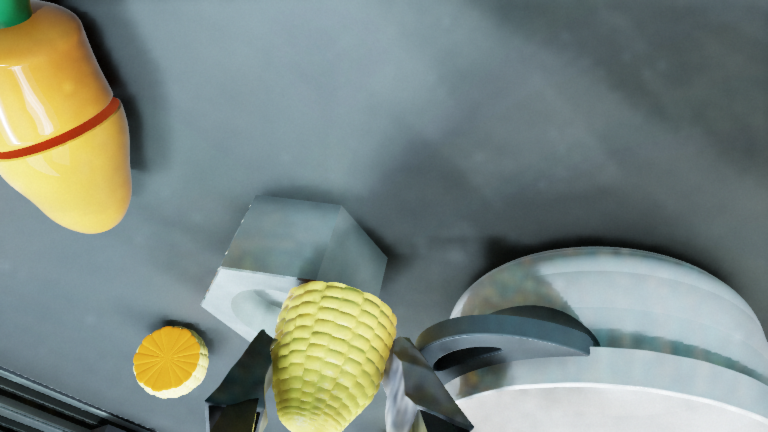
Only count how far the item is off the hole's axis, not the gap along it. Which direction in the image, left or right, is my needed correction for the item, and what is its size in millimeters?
Left, 18.4 mm
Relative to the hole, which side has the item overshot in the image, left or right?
Right
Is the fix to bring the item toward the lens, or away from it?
Away from the lens, 24.9 mm.
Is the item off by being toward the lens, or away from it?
Toward the lens, 24.9 mm.
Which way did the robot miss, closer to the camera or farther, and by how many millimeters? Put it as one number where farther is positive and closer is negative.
-24.9 mm
